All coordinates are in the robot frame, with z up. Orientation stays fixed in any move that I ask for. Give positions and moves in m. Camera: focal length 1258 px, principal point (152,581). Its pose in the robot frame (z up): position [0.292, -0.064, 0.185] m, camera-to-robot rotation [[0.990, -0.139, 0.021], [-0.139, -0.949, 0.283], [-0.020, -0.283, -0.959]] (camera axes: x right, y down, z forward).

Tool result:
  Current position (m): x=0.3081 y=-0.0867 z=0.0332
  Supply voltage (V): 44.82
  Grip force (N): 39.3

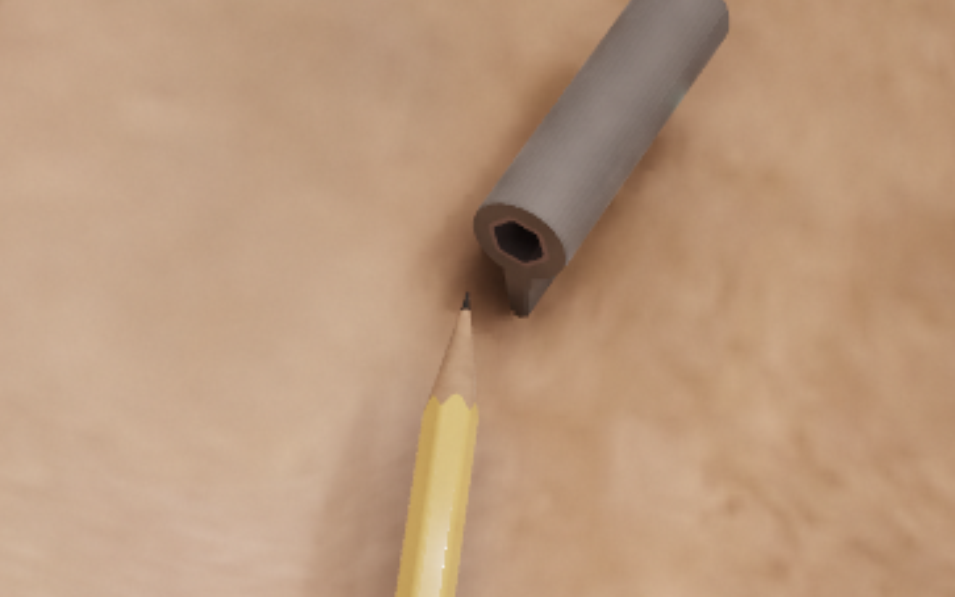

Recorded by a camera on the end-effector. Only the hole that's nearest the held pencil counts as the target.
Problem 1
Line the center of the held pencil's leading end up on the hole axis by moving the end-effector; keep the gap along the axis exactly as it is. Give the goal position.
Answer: x=0.3090 y=-0.0876 z=0.0289
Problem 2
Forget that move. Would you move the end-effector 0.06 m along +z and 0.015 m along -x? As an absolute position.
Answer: x=0.2931 y=-0.0867 z=0.0932
